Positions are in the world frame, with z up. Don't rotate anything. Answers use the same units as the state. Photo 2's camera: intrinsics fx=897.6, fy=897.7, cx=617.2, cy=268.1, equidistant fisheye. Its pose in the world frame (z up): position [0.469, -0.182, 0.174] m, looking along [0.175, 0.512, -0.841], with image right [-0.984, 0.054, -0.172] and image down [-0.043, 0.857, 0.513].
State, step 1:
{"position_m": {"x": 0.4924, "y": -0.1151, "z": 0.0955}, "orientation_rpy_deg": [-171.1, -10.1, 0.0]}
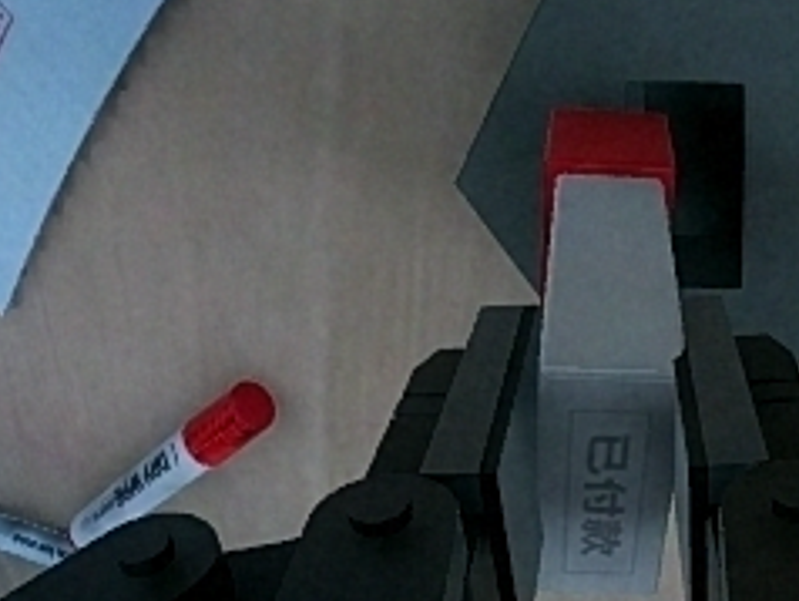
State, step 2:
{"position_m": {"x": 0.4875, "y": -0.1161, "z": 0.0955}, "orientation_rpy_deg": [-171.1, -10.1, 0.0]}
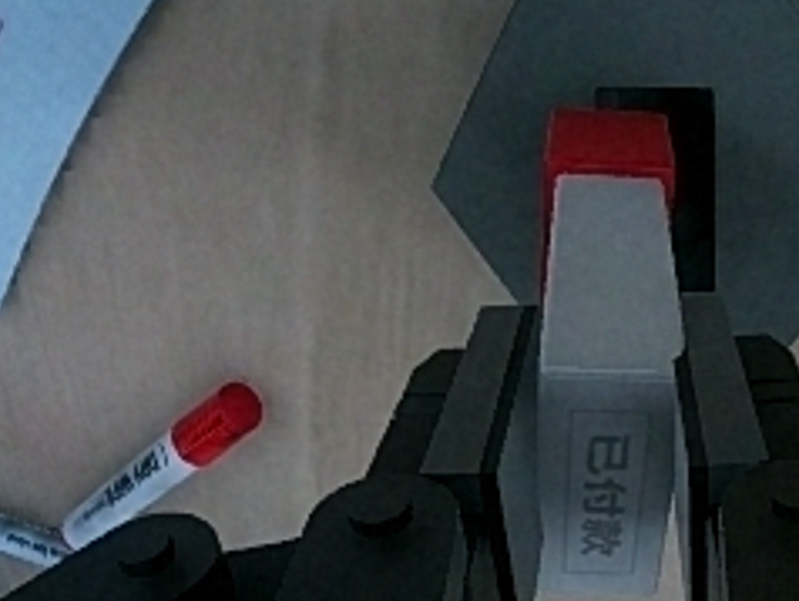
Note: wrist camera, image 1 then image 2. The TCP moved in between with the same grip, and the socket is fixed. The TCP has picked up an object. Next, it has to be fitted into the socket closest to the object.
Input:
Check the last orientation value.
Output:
[-171.1, -10.1, 0.0]

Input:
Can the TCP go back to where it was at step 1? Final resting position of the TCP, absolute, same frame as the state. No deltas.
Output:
{"x": 0.4924, "y": -0.1151, "z": 0.0955}

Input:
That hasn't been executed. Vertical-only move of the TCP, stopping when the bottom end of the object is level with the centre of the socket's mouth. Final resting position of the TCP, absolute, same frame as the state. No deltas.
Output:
{"x": 0.4875, "y": -0.1161, "z": 0.0897}
